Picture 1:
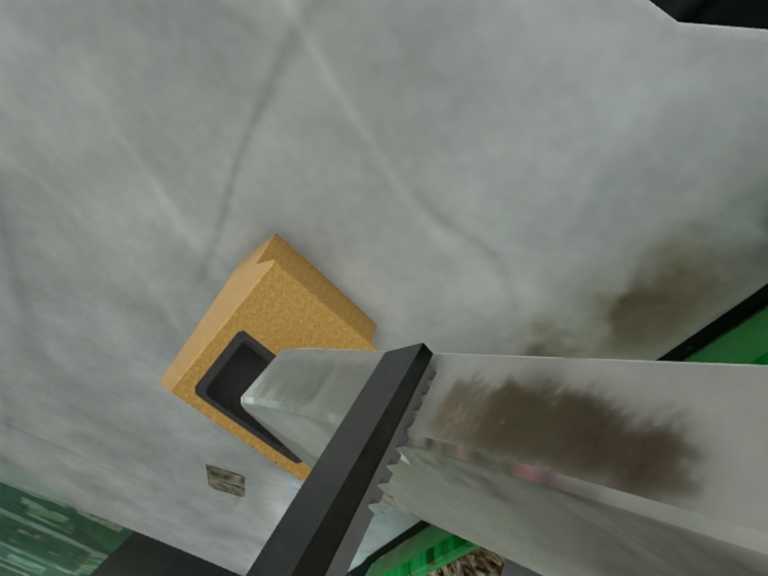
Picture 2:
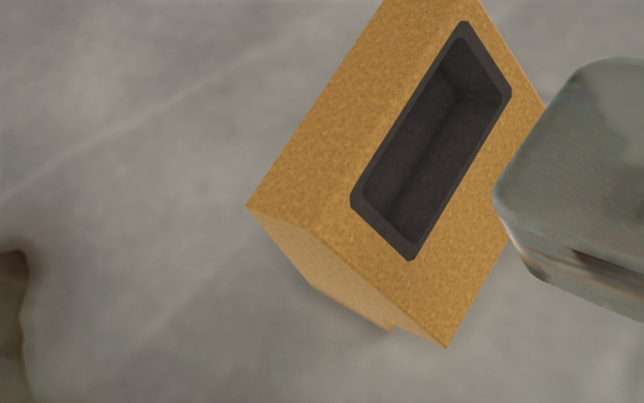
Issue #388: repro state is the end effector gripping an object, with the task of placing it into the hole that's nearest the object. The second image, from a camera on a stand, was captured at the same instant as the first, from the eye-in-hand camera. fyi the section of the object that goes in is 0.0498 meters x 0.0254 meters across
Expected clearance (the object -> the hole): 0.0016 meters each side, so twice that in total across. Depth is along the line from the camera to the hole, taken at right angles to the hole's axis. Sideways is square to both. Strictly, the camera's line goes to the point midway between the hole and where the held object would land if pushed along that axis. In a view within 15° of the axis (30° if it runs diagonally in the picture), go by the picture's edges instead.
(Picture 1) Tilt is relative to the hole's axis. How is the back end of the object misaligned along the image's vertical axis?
Tilted up
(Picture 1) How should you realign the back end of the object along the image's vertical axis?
Tilt it down
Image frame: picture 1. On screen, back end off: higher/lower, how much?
Higher, 4°
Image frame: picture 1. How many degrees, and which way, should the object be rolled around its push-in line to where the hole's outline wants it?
6° counterclockwise.
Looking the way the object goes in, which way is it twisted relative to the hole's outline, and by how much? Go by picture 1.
Clockwise, 6°
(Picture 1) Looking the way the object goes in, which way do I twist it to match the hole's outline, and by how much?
Counterclockwise, 6°
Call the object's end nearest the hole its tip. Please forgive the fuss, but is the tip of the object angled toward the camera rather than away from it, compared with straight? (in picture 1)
Yes
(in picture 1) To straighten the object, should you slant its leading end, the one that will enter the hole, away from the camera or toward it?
away
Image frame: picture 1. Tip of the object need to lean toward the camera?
No
